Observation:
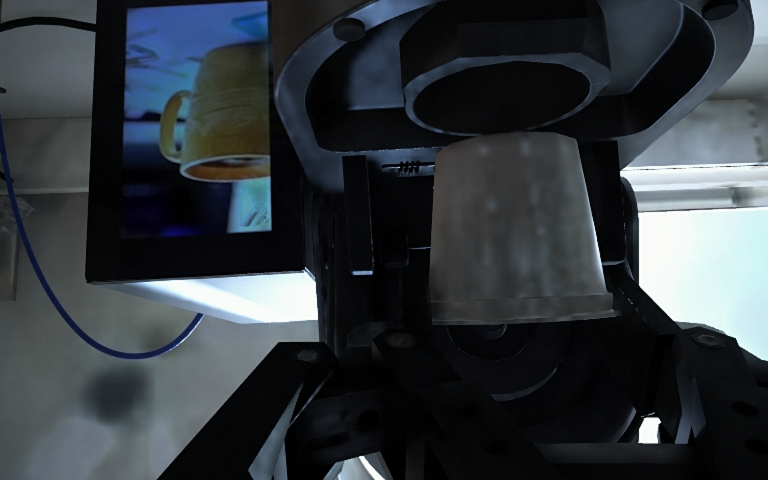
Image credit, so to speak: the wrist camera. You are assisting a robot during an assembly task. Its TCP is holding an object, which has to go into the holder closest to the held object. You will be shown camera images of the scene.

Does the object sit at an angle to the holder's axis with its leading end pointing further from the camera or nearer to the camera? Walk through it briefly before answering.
If it were straight, the object would be seen about 71° from end-on
It's seen about 77° from end-on
Its rear end leans 77 - 71 = 6° further from the camera, so its leading end points nearer to the camera
Answer: nearer

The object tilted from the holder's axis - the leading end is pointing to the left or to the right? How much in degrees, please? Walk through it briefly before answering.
Leading end at [505, 148]
30 mm back along its center line: [513, 262]
If it were straight, that would be at [517, 260]
The difference has a component of 4.2 px to the left
At about 3.98 px/mm, that's 4.2 / 3.98 = 1.1 mm
Its rear end leans asin(1.1 / 30) = 2° that way, so its leading end points to the right
Answer: right, 2 deg
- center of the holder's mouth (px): [499, 100]
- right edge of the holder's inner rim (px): [589, 87]
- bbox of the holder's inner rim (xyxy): [413, 59, 589, 132]
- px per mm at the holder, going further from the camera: 1.5
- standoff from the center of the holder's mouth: 13.3 mm
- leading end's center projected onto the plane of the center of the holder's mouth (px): [500, 102]
